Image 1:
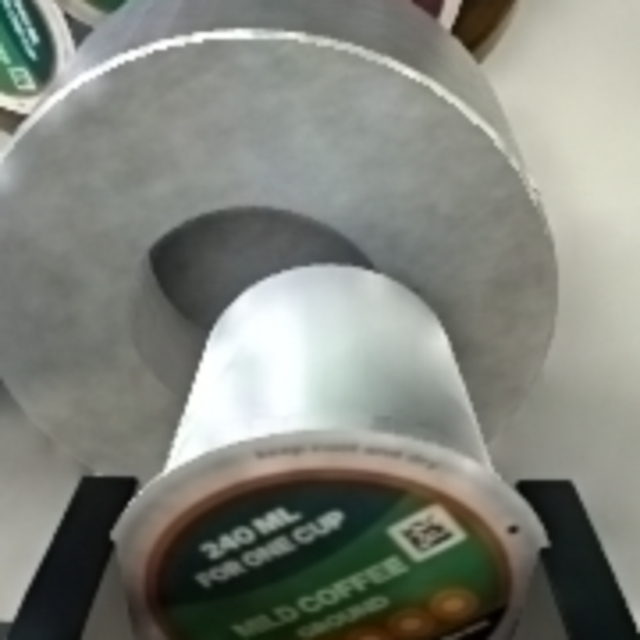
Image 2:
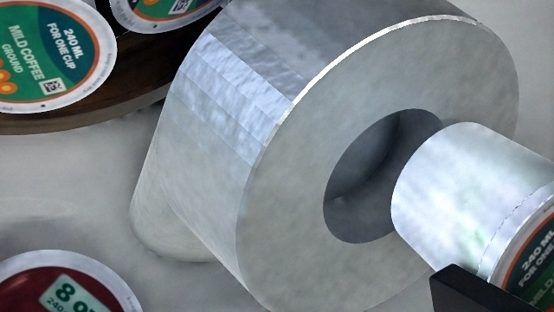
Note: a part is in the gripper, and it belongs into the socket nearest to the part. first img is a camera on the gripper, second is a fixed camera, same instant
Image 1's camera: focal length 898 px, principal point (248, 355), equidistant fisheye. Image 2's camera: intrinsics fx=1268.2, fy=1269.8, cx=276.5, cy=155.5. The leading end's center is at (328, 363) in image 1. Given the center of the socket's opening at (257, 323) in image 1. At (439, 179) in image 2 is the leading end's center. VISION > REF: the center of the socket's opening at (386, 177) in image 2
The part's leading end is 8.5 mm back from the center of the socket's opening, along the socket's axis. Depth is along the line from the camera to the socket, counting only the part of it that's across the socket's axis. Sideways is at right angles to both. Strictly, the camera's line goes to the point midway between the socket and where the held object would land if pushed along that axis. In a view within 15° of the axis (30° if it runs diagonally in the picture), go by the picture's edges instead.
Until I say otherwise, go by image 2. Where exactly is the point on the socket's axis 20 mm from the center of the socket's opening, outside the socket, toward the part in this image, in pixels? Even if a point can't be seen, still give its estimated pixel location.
(435, 218)
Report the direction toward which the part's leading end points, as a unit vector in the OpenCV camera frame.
[-0.57, -0.47, 0.68]
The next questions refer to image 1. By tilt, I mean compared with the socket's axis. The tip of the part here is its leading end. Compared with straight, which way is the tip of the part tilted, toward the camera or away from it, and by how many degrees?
Away from the camera, 2.5°
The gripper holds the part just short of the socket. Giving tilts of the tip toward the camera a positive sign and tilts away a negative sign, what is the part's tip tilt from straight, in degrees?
-2.5°
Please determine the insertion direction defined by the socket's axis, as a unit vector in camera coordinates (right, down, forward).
[0.08, -0.62, 0.78]
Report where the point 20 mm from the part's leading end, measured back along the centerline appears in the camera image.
(328, 454)
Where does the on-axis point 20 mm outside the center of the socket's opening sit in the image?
(247, 409)
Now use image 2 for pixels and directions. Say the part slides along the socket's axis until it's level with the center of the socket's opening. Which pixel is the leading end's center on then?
(419, 163)
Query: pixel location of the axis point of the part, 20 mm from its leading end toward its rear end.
(491, 217)
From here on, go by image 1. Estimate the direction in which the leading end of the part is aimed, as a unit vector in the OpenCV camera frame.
[0.07, -0.59, 0.81]
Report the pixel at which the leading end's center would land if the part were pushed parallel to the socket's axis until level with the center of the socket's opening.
(328, 329)
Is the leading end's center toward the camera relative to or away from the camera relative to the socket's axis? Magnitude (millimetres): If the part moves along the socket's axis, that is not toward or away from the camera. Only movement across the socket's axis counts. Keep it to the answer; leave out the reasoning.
0.1 mm away
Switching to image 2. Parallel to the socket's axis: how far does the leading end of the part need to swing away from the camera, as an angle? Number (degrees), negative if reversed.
-1.5
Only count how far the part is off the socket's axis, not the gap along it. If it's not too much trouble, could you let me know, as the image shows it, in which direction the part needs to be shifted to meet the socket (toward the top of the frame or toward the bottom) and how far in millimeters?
Toward the bottom of the frame, 8.5 mm
